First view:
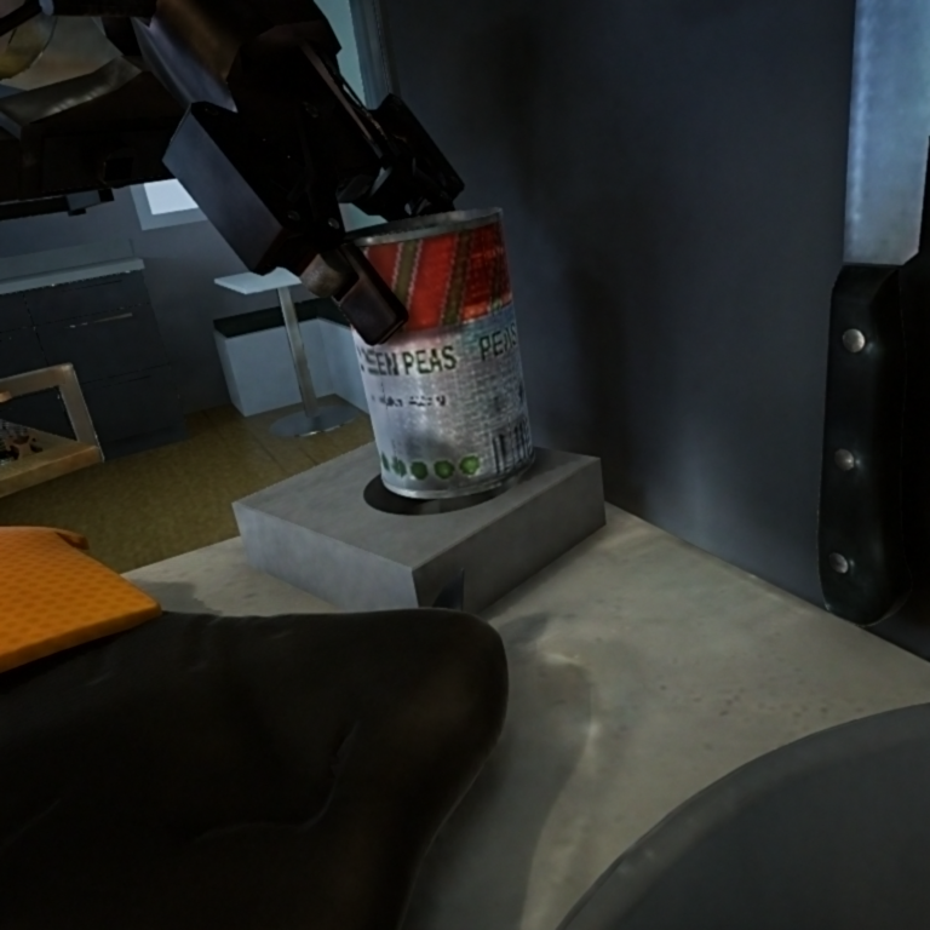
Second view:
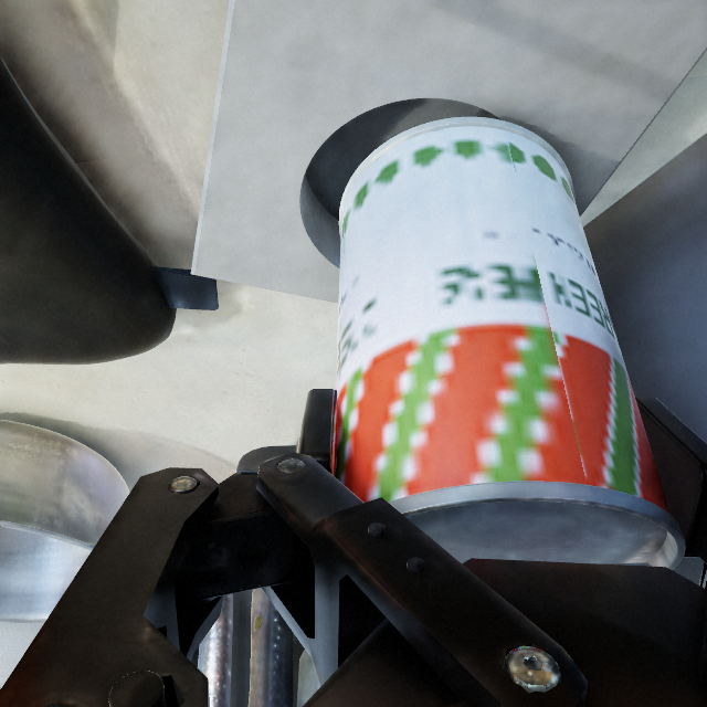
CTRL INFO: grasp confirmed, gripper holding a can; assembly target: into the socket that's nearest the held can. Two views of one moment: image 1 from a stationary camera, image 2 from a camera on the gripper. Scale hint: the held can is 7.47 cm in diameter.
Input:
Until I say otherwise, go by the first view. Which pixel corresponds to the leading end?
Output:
[458, 464]
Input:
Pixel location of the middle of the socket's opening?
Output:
[442, 480]
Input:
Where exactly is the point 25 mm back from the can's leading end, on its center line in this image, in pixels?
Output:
[450, 416]
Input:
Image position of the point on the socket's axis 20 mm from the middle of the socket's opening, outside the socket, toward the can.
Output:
[435, 440]
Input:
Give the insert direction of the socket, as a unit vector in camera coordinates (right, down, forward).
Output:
[0.15, 0.92, 0.36]
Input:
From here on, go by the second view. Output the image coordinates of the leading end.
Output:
[453, 220]
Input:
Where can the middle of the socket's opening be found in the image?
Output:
[416, 206]
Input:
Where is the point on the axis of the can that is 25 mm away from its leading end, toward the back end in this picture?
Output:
[460, 275]
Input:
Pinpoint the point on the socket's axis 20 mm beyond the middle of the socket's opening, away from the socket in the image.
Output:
[421, 249]
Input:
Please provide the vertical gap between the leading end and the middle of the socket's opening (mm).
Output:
3
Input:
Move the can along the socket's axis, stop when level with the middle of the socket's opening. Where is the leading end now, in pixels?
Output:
[452, 213]
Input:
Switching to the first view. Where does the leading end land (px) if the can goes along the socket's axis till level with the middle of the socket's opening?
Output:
[459, 470]
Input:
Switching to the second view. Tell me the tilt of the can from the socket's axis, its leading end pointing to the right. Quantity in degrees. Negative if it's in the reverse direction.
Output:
1.3
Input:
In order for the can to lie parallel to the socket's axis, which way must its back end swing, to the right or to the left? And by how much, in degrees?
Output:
1.3° right
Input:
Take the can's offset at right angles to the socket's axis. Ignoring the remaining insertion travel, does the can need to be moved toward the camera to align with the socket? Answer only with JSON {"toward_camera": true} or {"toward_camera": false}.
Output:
{"toward_camera": true}
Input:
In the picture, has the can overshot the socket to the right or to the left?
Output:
It has overshot to the right.
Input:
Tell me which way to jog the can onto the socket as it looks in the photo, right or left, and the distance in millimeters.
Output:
Left, 11 millimeters
